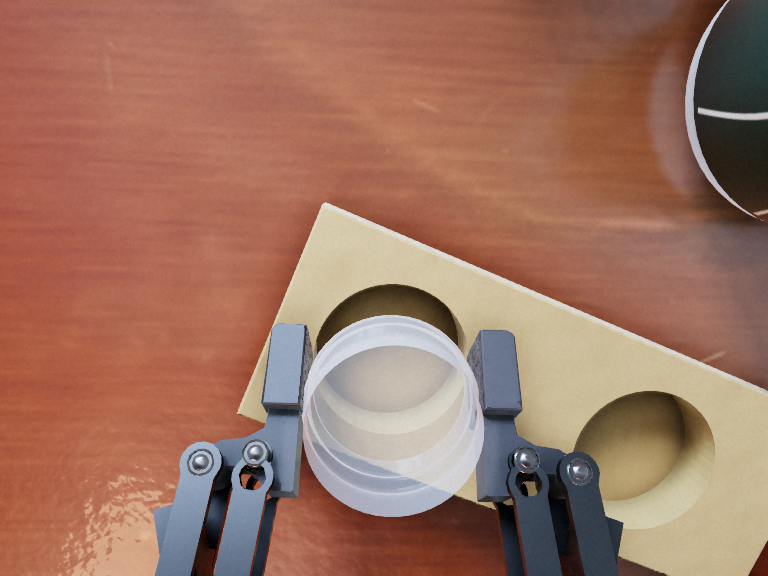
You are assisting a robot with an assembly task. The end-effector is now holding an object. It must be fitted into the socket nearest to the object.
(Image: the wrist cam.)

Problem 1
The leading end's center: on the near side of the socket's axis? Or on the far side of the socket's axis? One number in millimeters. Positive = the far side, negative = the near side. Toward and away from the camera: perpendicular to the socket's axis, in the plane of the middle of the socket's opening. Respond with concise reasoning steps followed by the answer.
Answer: Leading end at (389, 389), socket at (391, 360)
Gap along the axis ≈ 11.6 mm
Pushed straight in, it lands at (386, 374)
Its miss has a component of 12.0 px to the far side
Scale that way ≈ 3.93 px/mm
Offset = 12.0 / 3.93 = 3.1 mm
Final answer: +3.1
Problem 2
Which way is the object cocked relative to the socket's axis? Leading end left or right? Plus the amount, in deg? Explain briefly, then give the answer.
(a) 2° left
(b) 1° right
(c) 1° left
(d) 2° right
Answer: Leading end at (389, 389)
20 mm back along its center line: (392, 424)
If it were straight, that would be at (395, 423)
The difference has a component of 3.0 px left
At about 5.15 px/mm, that's 3.0 / 5.15 = 0.6 mm
Its tail end leans asin(0.6 / 20) = 2° that way, so its leading end points right
Final answer: d
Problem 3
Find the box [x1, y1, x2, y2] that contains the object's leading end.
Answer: [312, 315, 465, 461]
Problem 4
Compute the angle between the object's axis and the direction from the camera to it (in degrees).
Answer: 19°
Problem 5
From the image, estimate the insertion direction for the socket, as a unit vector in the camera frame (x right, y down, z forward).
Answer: [-0.06, -0.17, 0.98]
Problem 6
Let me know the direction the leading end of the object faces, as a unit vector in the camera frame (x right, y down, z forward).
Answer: [-0.03, -0.17, 0.99]
